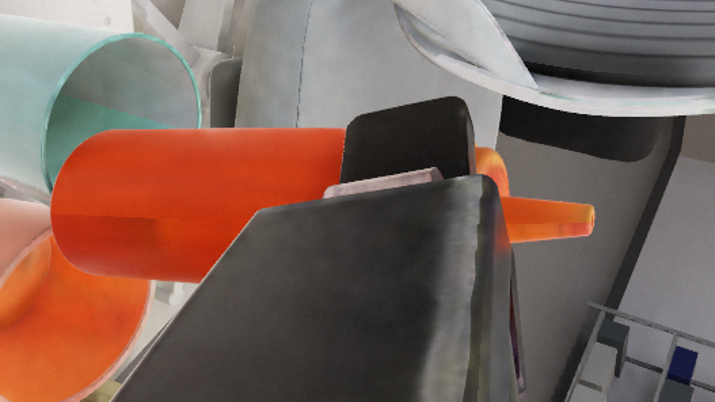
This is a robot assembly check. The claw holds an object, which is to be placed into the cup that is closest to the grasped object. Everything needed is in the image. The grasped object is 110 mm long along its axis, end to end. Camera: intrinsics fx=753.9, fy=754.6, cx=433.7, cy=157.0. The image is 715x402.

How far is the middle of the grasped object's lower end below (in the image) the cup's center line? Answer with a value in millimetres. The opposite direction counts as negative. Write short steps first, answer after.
Leading end at (109, 201), cup at (130, 133)
Gap along the axis ≈ 3.4 mm
Pushed straight in, it lands at (99, 198)
Its miss has a component of 71.0 px down in the image
Scale that way ≈ 4.29 px/mm
Offset = 71.0 / 4.29 = 16.6 mm
Answer: +16.6
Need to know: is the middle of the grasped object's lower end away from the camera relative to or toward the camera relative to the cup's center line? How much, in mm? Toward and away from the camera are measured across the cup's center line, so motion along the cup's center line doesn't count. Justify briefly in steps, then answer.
Leading end at (109, 201), cup at (130, 133)
Gap along the axis ≈ 3.4 mm
Pushed straight in, it lands at (99, 198)
Its miss has a component of 5.0 px toward the camera
Scale that way ≈ 3.23 px/mm
Offset = 5.0 / 3.23 = 1.5 mm
Answer: Toward, 1.5 mm
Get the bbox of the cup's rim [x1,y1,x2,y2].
[44, 38, 199, 225]
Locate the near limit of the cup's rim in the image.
(52, 102)
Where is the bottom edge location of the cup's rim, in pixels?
(93, 226)
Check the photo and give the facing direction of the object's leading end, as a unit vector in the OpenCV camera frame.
[-0.92, -0.08, 0.38]
